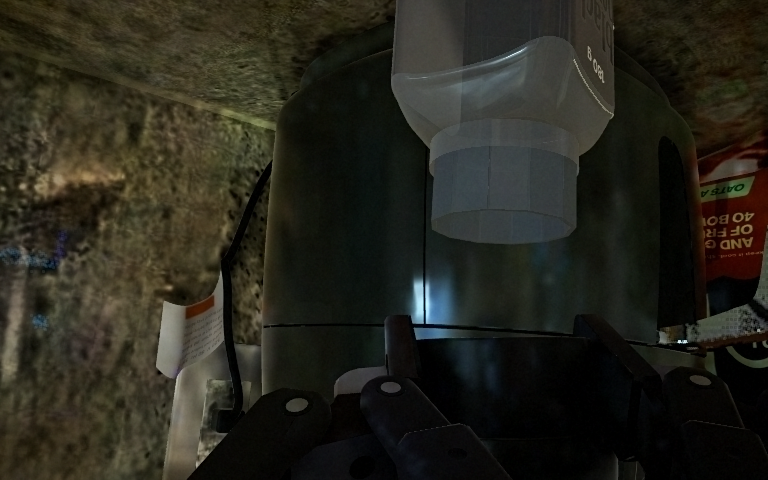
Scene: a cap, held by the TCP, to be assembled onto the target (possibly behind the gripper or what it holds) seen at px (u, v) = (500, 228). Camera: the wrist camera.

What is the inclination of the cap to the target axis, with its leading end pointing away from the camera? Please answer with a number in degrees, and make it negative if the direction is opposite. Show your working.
If it were straight, the cap would be seen about 86° from end-on
It's seen about 88° from end-on
Its tail end leans 88 - 86 = 2° away from the camera, so its leading end points toward the camera
=> -2
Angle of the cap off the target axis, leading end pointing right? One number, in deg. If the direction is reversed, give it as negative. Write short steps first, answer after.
Leading end at [497, 339]
30 mm back along its center line: [504, 459]
If it were straight, that would be at [494, 459]
The difference has a component of 10.3 px right
At about 4.05 px/mm, that's 10.3 / 4.05 = 2.5 mm
Its tail end leans asin(2.5 / 30) = 5° that way, so its leading end points left
=> -5
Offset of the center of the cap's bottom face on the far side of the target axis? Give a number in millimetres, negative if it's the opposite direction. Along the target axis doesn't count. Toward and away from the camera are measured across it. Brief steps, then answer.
Leading end at [497, 339], target at [500, 228]
Gap along the axis ≈ 32.0 mm
Pushed straight on, it lands at [501, 221]
Its miss has a component of 7.0 px toward the camera
Scale that way ≈ 0.89 px/mm
Offset = 7.0 / 0.89 = 7.9 mm
=> -7.9
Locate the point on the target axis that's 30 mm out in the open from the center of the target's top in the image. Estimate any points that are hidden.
[497, 333]
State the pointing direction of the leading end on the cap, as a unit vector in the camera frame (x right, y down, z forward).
[-0.02, -0.98, 0.21]
